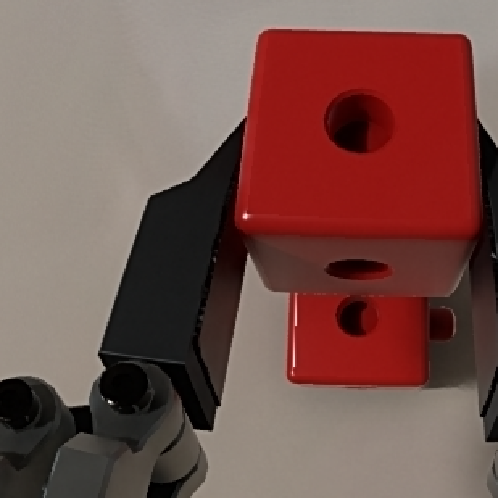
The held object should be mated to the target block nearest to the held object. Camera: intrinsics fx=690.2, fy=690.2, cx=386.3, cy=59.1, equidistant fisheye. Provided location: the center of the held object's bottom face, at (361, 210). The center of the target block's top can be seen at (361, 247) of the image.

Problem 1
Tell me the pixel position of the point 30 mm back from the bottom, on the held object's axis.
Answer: (361, 136)

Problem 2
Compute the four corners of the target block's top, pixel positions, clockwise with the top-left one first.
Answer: (302, 120), (426, 123), (428, 383), (288, 380)

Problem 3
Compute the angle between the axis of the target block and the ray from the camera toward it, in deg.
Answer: 13°

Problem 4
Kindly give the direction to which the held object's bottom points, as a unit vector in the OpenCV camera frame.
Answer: [-0.03, 0.57, 0.82]

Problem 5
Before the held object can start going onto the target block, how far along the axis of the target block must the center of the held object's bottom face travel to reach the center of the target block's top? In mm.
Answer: Hard to tell from nearly end-on: probably 29 to 48 mm. A look from the side would settle it.

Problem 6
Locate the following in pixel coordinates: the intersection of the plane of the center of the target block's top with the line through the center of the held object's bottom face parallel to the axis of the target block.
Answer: (361, 258)

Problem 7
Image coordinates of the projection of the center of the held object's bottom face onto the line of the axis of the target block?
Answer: (361, 195)

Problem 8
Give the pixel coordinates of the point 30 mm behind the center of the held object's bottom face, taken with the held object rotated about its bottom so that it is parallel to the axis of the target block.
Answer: (361, 154)

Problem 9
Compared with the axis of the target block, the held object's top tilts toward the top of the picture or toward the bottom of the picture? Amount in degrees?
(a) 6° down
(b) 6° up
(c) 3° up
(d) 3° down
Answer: b

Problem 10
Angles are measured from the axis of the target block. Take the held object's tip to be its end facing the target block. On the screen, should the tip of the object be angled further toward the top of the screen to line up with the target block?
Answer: Yes

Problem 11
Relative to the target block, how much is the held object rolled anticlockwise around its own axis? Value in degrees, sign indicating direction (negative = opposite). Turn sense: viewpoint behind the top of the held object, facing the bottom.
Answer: 0

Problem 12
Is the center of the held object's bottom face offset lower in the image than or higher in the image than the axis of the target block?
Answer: lower

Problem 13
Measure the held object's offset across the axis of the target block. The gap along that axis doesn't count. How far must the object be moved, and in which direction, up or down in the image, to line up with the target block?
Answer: 3 mm up

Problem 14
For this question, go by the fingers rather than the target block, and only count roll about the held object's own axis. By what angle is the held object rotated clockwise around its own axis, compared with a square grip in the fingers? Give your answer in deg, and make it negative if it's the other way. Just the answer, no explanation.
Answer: -1
